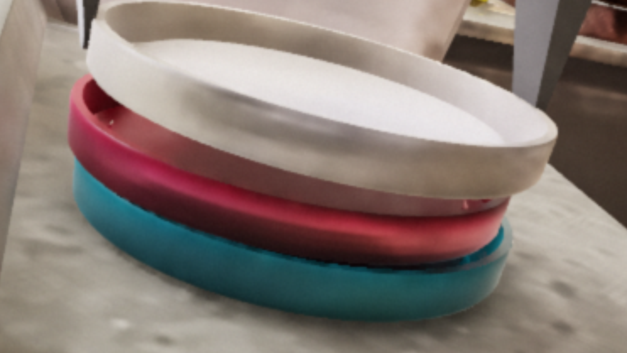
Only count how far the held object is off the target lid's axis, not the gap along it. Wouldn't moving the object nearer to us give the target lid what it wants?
No
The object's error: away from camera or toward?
Toward the camera.
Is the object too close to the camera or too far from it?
Too close
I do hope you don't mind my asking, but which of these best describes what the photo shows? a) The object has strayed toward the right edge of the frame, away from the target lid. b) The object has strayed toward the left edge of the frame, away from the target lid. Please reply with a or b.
a
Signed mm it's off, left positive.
-2.8 mm
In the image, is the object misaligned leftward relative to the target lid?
No
